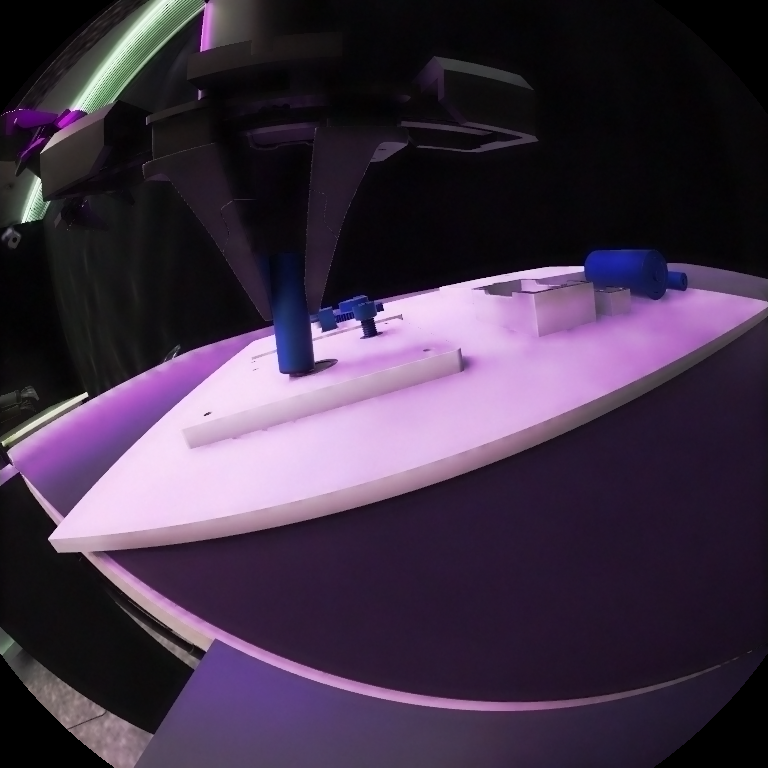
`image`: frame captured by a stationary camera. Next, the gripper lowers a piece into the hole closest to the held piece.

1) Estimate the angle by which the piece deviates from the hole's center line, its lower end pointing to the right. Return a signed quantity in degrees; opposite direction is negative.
-11

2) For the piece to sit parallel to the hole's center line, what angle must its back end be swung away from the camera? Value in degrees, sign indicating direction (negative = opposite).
-2

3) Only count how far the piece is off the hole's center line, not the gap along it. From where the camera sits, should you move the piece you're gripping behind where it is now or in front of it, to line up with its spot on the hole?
Behind

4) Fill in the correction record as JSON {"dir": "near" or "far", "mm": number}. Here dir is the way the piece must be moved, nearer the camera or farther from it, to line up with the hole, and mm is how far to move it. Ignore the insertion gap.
{"dir": "far", "mm": 3.1}
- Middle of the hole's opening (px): (313, 367)
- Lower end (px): (297, 370)
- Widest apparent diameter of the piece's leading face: 36 px
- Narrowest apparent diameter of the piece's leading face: 7 px
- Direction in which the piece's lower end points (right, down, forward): [0.06, 0.97, 0.25]
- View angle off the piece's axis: 80 degrees
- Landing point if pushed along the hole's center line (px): (298, 374)
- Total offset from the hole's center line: 7.7 mm
